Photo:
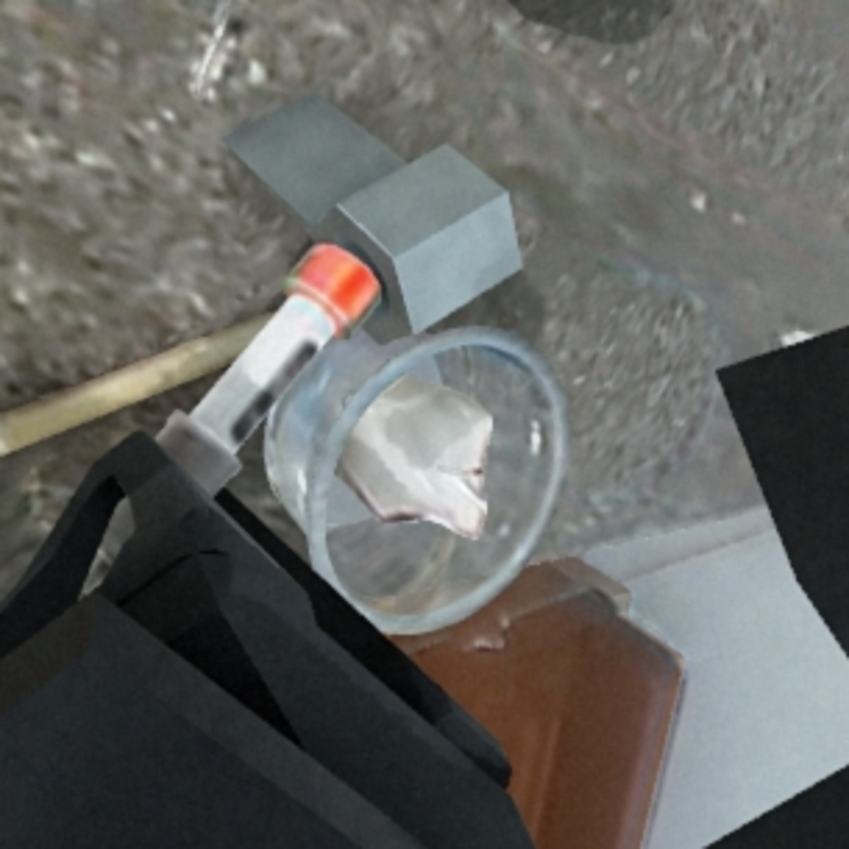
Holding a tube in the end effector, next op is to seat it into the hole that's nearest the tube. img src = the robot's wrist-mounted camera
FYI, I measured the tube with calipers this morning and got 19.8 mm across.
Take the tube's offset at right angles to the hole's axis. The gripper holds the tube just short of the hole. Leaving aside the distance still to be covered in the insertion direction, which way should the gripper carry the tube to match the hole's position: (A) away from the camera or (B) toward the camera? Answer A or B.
A
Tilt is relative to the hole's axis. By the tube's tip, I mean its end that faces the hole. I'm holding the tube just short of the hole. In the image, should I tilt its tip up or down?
Down
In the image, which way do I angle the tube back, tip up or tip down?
Tip down
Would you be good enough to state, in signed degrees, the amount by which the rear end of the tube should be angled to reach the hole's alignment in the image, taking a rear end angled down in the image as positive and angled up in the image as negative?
-19°
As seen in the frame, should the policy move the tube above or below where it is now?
Below
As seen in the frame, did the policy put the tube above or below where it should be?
Above
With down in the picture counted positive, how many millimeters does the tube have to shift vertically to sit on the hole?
3 mm
